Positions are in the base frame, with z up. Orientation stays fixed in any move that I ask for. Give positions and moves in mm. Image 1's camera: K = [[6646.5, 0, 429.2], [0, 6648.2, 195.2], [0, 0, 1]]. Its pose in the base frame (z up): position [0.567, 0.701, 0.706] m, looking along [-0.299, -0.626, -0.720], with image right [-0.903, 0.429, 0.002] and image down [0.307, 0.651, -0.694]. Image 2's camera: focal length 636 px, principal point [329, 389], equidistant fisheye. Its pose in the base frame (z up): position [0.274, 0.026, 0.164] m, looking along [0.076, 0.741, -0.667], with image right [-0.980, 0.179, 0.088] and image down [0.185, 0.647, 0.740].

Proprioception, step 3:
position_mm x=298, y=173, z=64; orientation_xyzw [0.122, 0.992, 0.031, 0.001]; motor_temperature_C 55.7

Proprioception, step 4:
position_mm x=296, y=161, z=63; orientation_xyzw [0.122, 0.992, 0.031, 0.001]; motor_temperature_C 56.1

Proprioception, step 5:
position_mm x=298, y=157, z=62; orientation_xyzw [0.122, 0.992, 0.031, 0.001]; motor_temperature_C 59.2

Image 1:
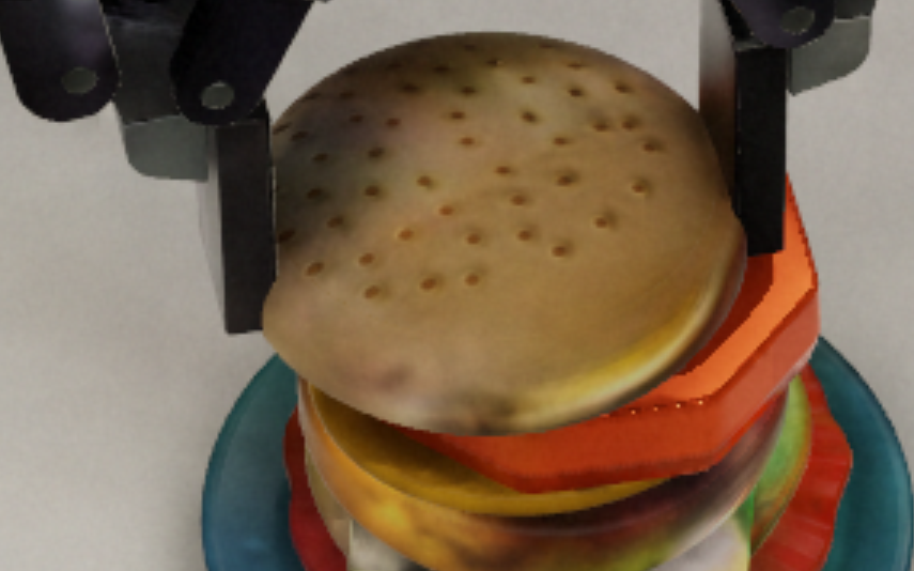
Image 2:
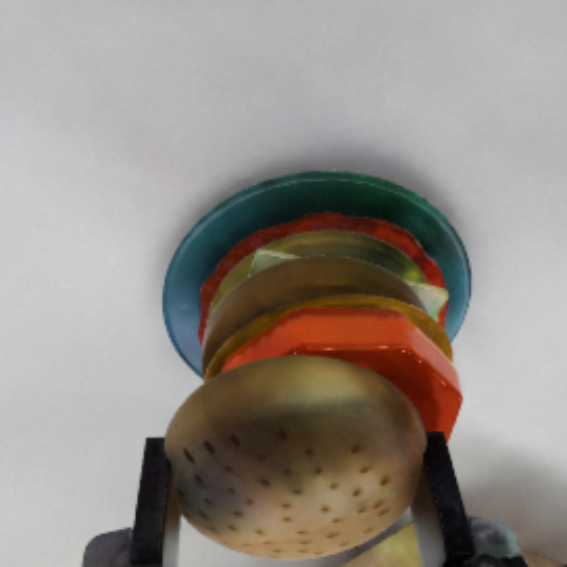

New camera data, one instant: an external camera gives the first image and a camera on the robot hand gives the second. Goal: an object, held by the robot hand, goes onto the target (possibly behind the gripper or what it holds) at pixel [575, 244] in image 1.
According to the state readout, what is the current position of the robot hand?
x=298, y=157, z=62

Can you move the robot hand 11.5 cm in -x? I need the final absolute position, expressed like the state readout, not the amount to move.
x=183, y=157, z=62
